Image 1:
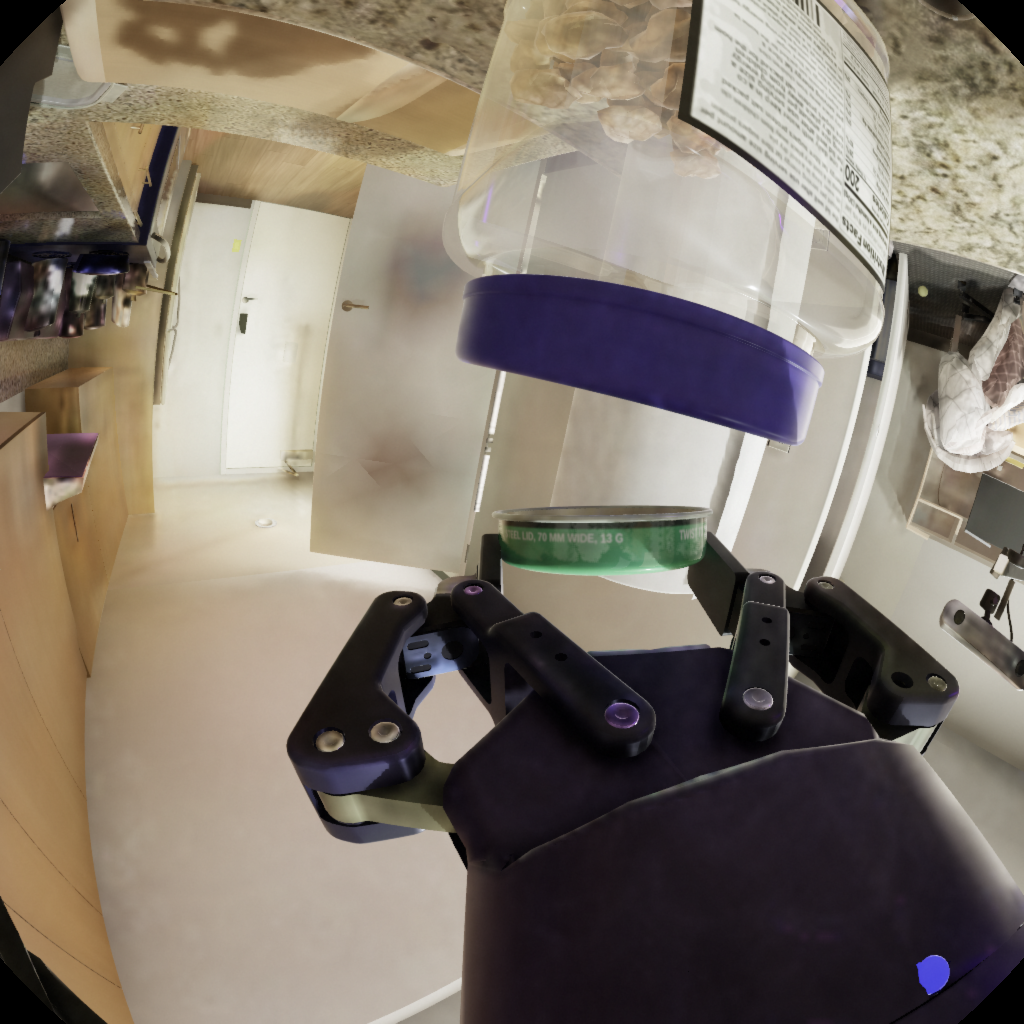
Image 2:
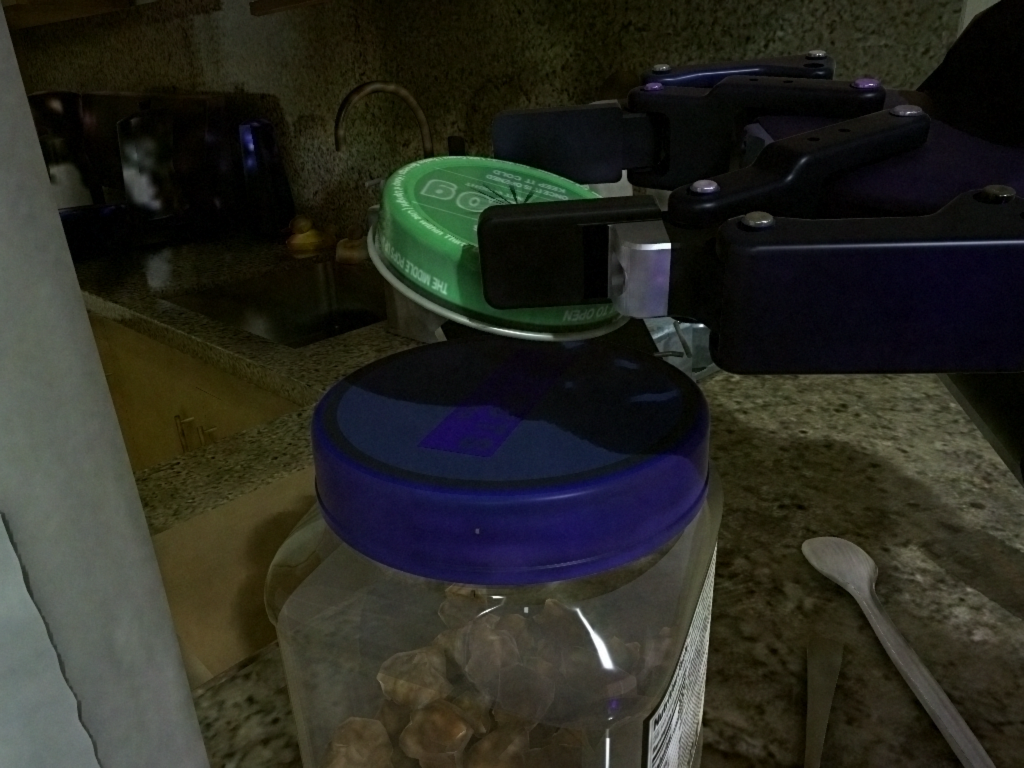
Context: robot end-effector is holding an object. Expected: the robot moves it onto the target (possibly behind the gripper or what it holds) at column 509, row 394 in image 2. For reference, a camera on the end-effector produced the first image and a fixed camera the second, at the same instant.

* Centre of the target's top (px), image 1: (629,396)
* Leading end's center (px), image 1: (602,509)
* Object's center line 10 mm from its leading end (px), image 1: (602,538)
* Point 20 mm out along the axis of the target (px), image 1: (615,455)
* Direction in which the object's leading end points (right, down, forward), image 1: [-0.02, -1.00, -0.04]
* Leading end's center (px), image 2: (505,264)
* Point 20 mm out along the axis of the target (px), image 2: (506,329)
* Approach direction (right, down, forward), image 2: [0.04, 0.92, 0.39]
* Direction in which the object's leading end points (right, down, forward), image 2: [-0.23, 0.79, 0.57]
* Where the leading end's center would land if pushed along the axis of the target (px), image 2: (510,394)
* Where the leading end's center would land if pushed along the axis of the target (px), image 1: (630,396)

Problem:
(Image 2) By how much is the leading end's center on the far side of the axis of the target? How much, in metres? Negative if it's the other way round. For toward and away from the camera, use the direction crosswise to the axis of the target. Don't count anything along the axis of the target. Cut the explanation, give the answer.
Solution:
-0.0002

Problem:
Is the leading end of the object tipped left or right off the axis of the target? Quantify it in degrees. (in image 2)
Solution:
15 degrees left

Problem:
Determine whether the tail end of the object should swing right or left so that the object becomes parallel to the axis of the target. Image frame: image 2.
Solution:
Left

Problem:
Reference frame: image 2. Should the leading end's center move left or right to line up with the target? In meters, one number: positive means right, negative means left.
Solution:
-0.0004

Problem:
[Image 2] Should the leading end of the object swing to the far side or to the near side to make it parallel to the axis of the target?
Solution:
Near side

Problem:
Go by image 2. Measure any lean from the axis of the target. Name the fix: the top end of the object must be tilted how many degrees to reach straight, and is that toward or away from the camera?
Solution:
13 degrees away from the camera
